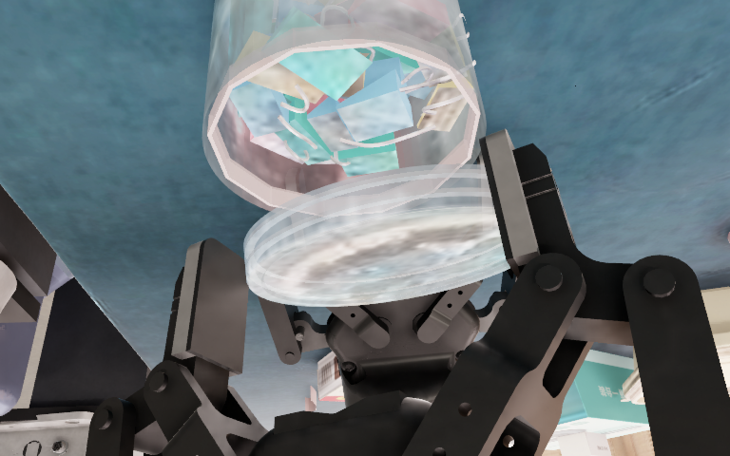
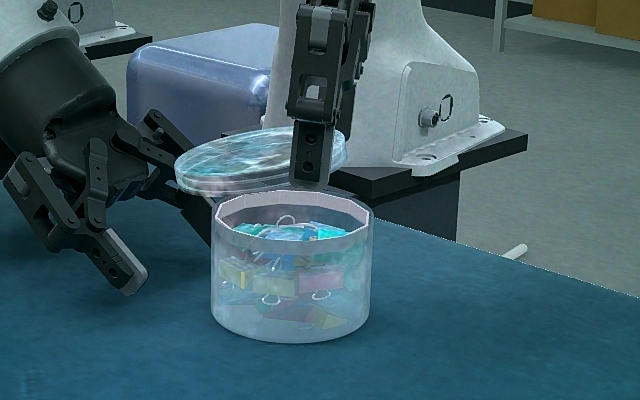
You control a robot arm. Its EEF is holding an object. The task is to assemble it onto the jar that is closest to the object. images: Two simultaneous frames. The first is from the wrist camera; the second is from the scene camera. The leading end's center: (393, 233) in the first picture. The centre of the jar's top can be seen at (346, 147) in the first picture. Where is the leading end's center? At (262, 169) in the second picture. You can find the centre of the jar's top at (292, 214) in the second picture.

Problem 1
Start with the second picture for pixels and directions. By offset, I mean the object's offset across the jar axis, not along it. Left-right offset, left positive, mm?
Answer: 18.6 mm
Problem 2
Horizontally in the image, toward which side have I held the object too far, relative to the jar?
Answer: The left.
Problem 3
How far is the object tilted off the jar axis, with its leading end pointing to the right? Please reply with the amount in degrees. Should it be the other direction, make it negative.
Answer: 11
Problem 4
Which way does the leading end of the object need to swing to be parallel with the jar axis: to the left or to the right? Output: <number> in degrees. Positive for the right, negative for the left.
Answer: -11
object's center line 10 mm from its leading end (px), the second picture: (259, 153)
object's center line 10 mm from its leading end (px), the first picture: (398, 261)
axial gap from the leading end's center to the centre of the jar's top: 28.9 mm
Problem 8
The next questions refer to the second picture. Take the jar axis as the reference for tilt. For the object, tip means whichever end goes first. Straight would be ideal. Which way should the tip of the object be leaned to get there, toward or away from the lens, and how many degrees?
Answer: Away from the lens, 2°
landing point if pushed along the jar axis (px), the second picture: (261, 215)
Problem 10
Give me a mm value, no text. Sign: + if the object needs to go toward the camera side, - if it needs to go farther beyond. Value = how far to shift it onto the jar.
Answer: -4.0
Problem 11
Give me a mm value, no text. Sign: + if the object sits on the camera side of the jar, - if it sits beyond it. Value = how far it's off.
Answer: 4.0
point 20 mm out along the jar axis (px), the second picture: (293, 182)
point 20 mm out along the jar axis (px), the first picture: (349, 194)
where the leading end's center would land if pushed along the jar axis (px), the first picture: (385, 166)
